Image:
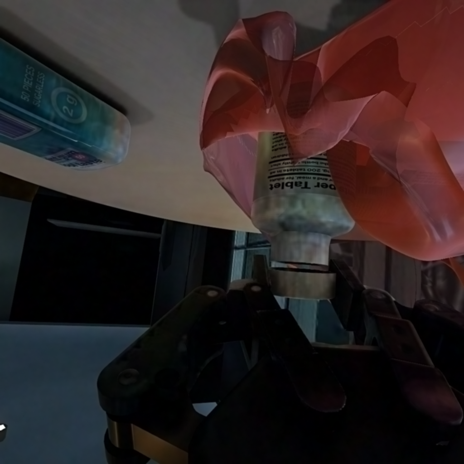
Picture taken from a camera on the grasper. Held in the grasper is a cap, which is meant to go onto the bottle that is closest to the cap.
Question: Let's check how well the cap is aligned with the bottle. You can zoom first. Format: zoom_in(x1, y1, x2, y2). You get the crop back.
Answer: zoom_in(240, 240, 350, 350)
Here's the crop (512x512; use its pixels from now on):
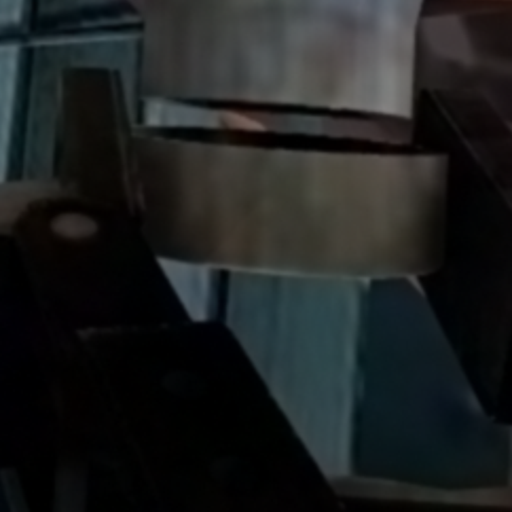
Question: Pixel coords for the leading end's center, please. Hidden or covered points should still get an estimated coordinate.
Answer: (271, 139)
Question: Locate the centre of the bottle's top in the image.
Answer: (272, 109)
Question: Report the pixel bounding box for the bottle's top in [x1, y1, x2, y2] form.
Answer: [141, 96, 410, 121]
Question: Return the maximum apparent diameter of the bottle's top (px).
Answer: 269 px
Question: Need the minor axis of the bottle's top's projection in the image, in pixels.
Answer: 13 px
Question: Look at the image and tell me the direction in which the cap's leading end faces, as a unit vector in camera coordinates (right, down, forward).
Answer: [0.06, -1.00, 0.06]
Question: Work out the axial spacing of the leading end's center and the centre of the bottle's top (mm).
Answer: 3.4 mm
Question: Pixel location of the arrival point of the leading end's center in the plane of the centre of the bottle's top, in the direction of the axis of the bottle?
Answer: (273, 110)
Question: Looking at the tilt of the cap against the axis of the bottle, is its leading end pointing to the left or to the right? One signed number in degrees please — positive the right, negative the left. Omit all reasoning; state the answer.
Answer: -1
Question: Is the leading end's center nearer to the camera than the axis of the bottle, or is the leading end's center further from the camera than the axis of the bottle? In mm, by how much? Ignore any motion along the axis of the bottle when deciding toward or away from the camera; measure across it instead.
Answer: Unclear from this view: probably between 12.0 mm nearer and 9.0 mm further. A closer look or another angle would help.
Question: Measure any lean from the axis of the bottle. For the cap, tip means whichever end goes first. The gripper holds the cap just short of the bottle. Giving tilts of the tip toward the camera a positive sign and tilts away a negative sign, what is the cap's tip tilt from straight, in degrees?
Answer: +5°
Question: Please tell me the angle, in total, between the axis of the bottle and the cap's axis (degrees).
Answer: 5°
